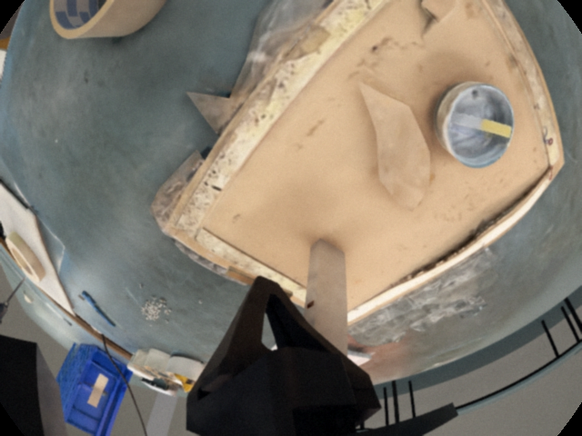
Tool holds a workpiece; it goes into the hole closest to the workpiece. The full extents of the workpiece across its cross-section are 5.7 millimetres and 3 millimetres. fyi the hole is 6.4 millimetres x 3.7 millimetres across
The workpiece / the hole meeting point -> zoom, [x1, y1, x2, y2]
[240, 250, 340, 350]
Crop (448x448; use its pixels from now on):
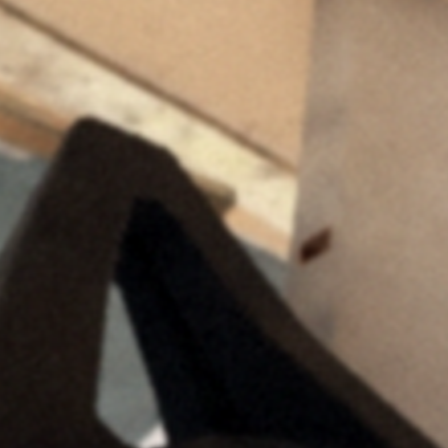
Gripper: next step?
Swing the workpiece's back end 4° up in the image and 7° farther from the camera, pivoting on its leading end. Roll it 16° clockwise, as seen from its back end. Move the workpiece 0.6 mm farther from the camera. Then push it straight in.
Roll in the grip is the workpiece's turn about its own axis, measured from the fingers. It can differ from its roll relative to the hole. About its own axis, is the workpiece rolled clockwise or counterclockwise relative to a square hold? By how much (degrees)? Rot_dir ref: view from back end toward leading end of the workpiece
Hard to tell from this view: somewhere between 16° clockwise and 31° counterclockwise. A closer look or another angle would help.
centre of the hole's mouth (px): (314, 246)
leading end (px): (226, 206)
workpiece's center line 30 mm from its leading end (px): (37, 131)
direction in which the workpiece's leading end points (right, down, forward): [0.79, 0.46, 0.40]
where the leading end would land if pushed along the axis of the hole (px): (315, 248)
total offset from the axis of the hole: 0.6 mm
